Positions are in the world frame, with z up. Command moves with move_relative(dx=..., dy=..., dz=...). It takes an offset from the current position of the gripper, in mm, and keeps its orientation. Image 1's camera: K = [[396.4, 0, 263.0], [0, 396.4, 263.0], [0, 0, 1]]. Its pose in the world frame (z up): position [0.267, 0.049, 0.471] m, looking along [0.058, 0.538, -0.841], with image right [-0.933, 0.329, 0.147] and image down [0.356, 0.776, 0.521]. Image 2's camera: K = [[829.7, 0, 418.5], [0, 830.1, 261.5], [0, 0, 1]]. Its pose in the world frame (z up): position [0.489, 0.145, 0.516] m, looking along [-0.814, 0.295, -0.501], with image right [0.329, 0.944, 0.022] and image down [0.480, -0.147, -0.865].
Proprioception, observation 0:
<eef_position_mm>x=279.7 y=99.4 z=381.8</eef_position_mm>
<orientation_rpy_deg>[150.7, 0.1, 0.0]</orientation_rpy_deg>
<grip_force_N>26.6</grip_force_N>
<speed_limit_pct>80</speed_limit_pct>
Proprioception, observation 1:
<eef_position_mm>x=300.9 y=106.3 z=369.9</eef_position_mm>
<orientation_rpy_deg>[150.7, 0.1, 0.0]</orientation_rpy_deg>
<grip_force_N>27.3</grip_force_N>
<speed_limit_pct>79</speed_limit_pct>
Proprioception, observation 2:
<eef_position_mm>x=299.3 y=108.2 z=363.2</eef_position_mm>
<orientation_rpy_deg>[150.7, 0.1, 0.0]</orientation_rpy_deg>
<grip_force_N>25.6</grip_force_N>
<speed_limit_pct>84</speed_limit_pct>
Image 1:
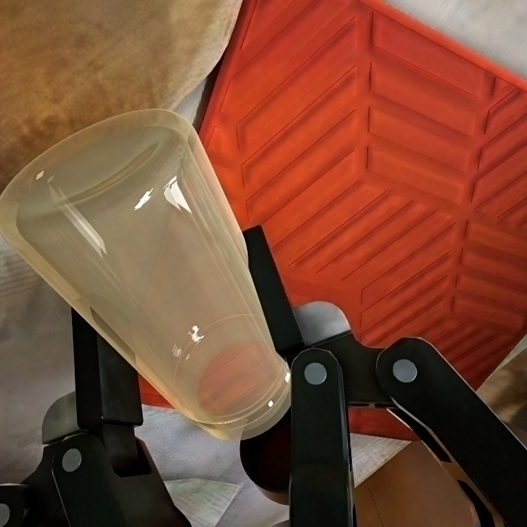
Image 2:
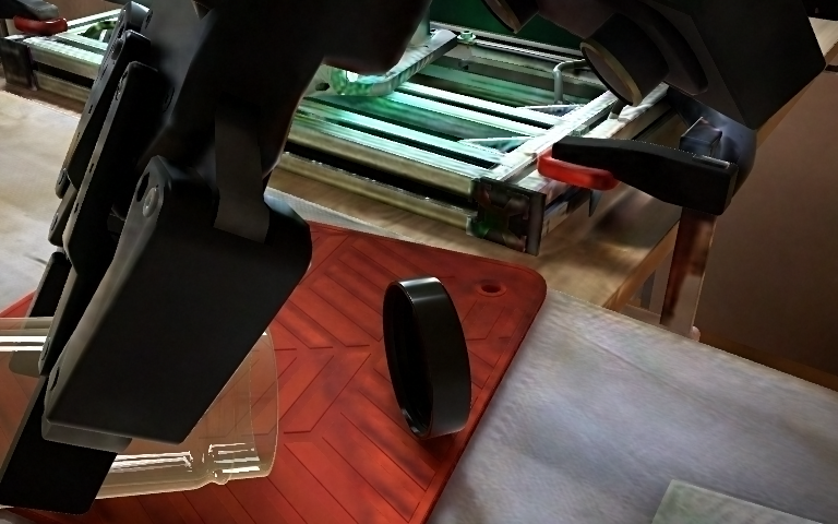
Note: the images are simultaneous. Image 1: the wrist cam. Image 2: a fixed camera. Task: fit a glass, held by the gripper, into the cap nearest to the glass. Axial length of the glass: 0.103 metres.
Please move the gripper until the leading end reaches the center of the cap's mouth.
move_relative(dx=-5.9, dy=45.2, dz=-1.6)

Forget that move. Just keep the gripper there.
move_relative(dx=0.0, dy=0.0, dz=0.0)
